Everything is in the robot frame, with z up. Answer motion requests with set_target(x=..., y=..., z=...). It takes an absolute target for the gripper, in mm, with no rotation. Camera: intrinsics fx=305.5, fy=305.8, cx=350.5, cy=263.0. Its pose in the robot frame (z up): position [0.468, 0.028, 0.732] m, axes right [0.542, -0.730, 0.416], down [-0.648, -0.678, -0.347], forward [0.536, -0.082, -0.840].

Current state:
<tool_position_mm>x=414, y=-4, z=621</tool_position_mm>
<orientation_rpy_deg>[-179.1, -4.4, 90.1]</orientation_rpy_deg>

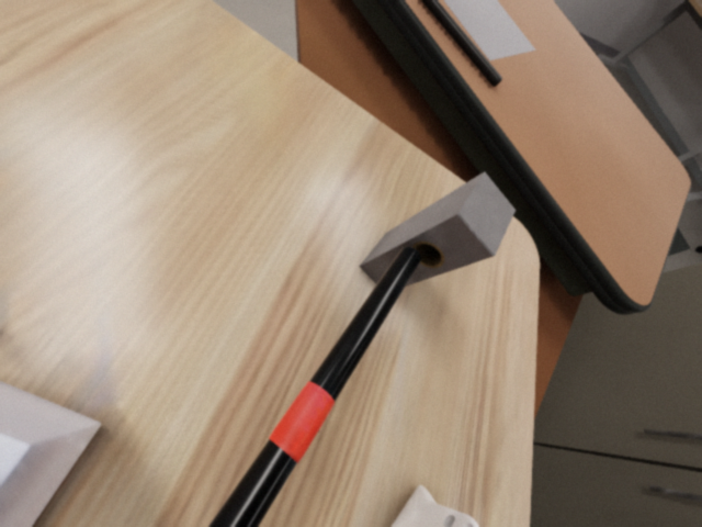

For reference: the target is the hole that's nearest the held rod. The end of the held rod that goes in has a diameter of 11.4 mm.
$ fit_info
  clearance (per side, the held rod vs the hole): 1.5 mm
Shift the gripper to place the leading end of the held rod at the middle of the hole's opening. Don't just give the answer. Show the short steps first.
Now at x=414, y=-4, z=621
Move by x=6, y=-7, z=2
x: 414 + 6 = 420
y: -4 - 7 = -11
z: 621 + 2 = 623
Answer: set_target(x=420, y=-11, z=623)
